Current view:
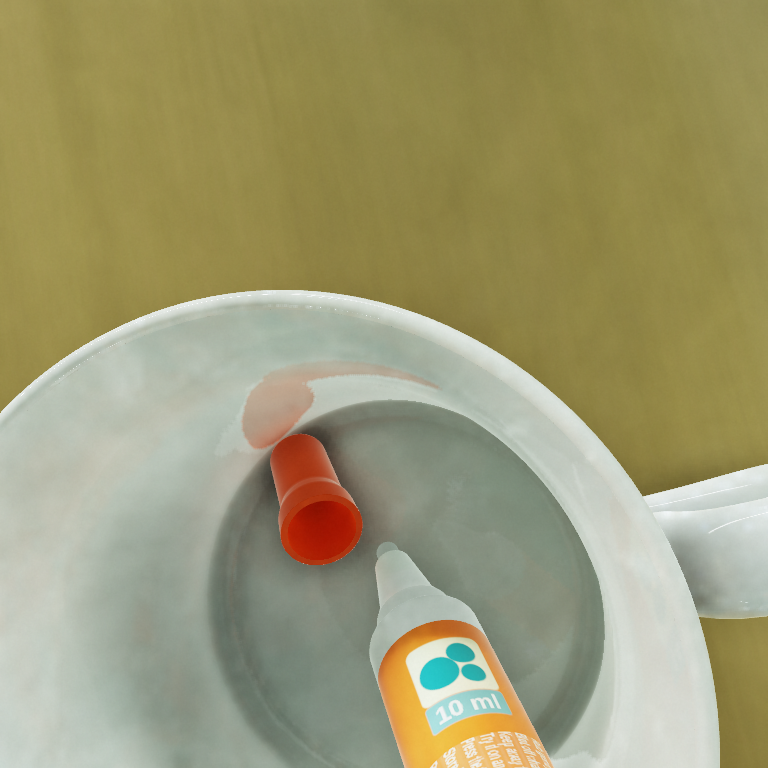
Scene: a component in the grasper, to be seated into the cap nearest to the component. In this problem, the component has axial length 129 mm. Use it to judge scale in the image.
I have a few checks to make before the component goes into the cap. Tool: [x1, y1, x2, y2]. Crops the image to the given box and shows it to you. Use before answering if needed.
[230, 420, 490, 680]
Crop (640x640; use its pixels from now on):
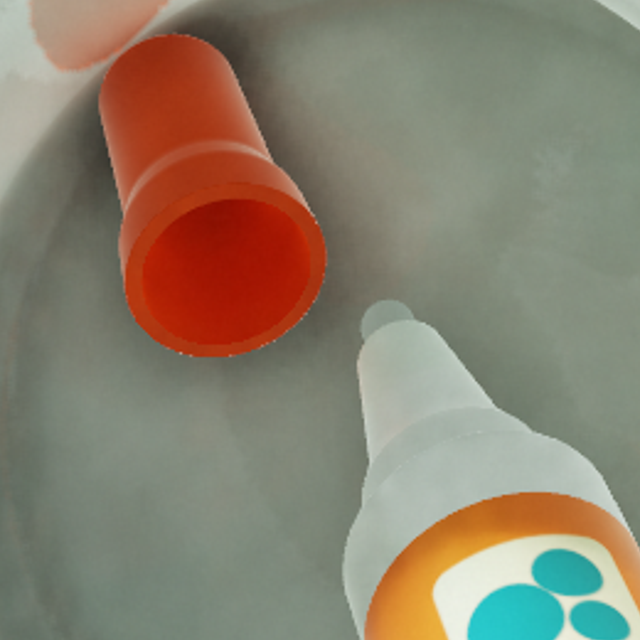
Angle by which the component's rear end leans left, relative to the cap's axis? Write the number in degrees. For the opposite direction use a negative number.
1
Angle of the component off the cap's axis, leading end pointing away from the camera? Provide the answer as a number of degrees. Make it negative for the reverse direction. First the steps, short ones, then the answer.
If it were straight, the component would be seen about 38° from end-on
It's seen about 36° from end-on
Its rear end leans 38 - 36 = 2° toward the camera, so its leading end points away from the camera
So: 2
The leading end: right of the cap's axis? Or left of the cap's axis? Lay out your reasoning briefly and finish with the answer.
Leading end at x=383, y=316, cap at x=227, y=272
Gap along the axis ≈ 11.7 mm
Pushed straight in, it lands at x=343, y=226
Its miss has a component of 125.3 px right
Scale that way ≈ 13.46 px/mm
Offset = 125.3 / 13.46 = 9.3 mm
So: Right
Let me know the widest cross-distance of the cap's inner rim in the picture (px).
173 px
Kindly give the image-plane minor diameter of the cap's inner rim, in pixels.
140 px
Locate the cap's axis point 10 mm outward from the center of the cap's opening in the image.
x=254, y=352
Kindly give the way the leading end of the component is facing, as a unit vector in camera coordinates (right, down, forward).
[-0.23, -0.37, 0.90]
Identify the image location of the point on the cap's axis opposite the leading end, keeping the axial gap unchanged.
x=258, y=366
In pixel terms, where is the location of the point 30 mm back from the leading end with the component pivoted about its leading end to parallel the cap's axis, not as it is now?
x=520, y=621
